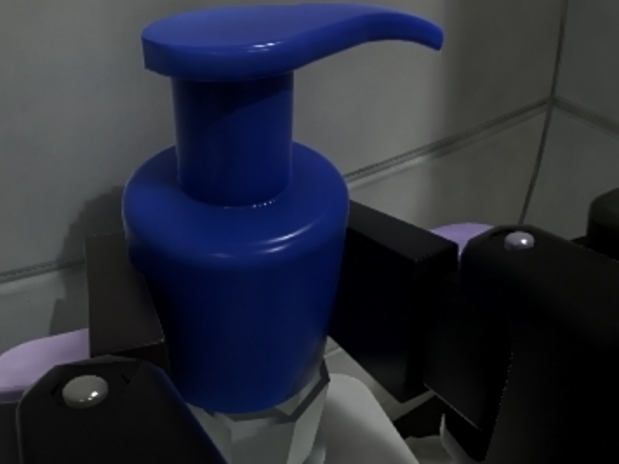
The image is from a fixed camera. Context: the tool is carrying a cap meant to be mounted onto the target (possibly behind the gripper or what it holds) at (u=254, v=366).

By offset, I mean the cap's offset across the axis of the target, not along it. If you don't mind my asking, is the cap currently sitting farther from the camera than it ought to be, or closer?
farther
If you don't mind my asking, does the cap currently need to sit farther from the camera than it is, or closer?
closer
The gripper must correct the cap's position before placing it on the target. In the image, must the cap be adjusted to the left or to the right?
To the right
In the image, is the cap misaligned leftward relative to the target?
Yes
